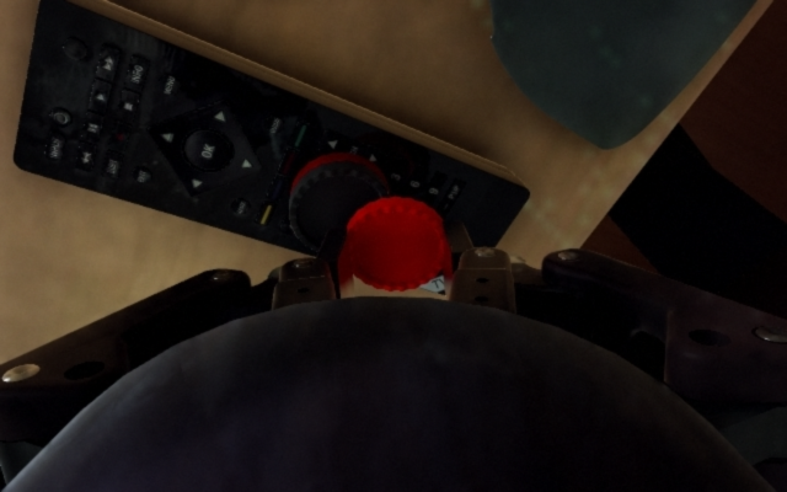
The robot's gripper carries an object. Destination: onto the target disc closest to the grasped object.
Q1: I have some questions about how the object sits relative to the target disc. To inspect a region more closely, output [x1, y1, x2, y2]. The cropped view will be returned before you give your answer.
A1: [280, 20, 580, 320]
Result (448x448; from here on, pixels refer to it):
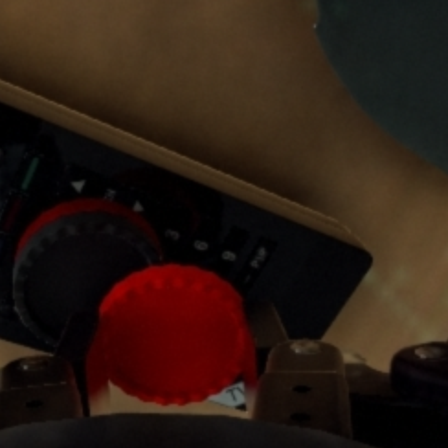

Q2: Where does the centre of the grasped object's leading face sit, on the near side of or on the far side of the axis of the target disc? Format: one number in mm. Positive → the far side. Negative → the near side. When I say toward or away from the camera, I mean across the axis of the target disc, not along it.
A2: +9

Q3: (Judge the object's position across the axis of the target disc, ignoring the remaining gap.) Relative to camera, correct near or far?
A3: Near

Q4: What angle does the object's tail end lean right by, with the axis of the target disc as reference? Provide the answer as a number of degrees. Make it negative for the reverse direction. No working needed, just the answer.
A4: -8

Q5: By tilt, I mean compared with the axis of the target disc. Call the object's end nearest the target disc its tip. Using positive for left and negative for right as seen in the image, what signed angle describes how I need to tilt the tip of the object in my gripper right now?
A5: 8°

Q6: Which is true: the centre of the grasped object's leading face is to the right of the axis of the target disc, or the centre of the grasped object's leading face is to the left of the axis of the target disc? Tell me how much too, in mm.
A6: 15 mm right

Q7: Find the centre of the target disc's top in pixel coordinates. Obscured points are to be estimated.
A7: x=91, y=292

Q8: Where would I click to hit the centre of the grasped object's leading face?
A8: x=172, y=328

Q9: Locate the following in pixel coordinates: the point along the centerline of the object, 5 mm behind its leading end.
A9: x=173, y=342

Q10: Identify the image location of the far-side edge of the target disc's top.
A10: x=107, y=352

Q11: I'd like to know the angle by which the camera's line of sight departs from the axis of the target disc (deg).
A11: 33

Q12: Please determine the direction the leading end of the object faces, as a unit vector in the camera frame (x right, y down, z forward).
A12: [-0.02, -0.59, 0.81]

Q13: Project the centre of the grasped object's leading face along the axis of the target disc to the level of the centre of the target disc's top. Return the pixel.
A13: x=166, y=308

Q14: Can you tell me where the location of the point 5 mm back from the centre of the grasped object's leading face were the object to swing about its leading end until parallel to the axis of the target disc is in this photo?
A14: x=176, y=342

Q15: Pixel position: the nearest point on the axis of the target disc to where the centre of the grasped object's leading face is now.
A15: x=94, y=312

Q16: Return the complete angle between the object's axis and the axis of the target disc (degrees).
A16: 8
